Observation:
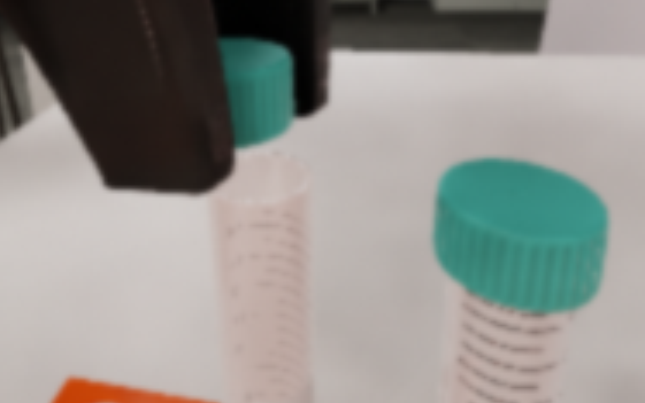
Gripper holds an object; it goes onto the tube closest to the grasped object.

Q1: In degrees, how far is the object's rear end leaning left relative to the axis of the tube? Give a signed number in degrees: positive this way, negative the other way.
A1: 0

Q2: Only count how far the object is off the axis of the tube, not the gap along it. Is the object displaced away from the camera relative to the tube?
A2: Yes

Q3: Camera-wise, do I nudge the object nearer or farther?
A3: nearer
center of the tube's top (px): (259, 175)
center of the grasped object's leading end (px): (224, 120)
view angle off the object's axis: 67°
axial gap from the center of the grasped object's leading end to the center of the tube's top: 8 mm
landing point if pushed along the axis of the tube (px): (227, 168)
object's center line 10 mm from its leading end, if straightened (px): (221, 58)
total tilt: 0°
